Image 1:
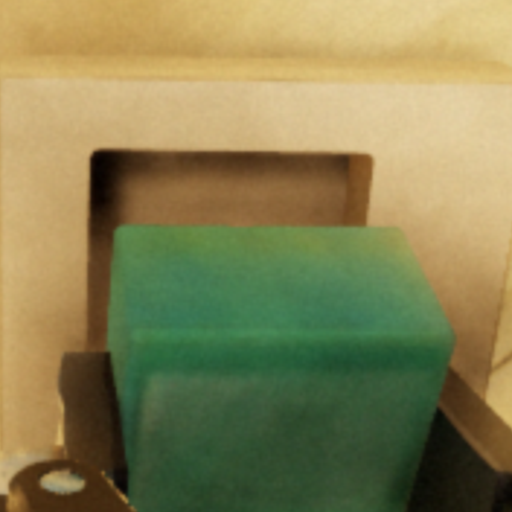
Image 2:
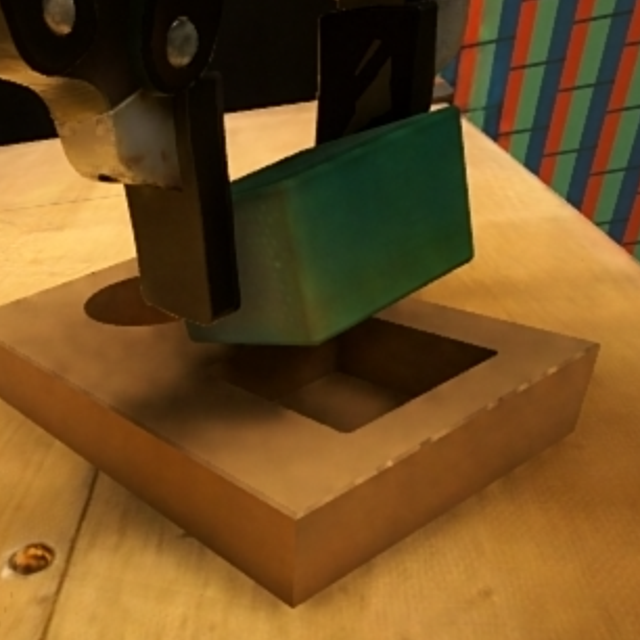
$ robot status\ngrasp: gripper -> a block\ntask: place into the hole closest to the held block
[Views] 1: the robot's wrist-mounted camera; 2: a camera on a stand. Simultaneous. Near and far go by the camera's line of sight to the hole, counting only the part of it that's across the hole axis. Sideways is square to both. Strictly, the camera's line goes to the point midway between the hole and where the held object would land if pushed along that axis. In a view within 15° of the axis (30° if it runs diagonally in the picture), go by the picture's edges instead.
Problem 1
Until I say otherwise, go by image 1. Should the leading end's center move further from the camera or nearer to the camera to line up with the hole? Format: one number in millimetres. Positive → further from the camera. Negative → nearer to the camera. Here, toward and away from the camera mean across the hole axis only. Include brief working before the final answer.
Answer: Image 1: leading end at (241, 332), hole at (222, 278)
Image 2: leading end at (322, 305), hole at (343, 361)
Let g be the gap along the axis, d the offset away from image 1's camera, and s the offset to the right in image 1
s ≈ 0.2 mm
In image 1 it looks 8.3 mm out along the axis: 0.34 g + 0.94 d = 8.3
In image 2 it looks 10.7 mm out along the axis: 0.9 g + 0.14 d - 0.4 s = 10.7
Solving: g = 11.2 mm, d = 4.8 mm
So: -4.8

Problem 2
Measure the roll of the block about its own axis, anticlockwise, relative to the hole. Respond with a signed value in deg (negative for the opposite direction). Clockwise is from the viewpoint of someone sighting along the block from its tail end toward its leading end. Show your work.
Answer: Across its leading end, its midline runs from (105, 331) to (375, 332)
Matched to the hole, that would run from (105, 333) to (376, 330)
So it's rolled about 1° clockwise
So: -1

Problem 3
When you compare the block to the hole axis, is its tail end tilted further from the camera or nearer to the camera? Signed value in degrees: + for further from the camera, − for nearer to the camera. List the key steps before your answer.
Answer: If it were straight, the block would be seen about 23° from end-on
It's seen about 37° from end-on
Its tail end leans 37 - 23 = 14° further from the camera, so its leading end points nearer to the camera
So: 14

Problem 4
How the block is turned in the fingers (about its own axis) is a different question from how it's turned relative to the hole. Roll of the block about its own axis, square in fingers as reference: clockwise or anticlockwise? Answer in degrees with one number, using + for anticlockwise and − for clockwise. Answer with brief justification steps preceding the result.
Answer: Across its leading end, its midline runs from (105, 331) to (375, 332)
Square in the fingers, that would run from (105, 332) to (375, 331)
So it's rolled about 1° clockwise
So: -1
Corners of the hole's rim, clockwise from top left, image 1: (89, 148), (375, 153), (345, 397), (83, 391)
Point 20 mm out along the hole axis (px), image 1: (237, 325)
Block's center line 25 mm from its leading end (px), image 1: (273, 445)
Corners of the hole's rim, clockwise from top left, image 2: (200, 370), (341, 307), (501, 352), (346, 435)
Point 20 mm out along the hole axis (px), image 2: (351, 259)
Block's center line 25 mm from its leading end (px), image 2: (296, 168)
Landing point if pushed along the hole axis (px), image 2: (319, 358)
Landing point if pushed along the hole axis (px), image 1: (232, 305)
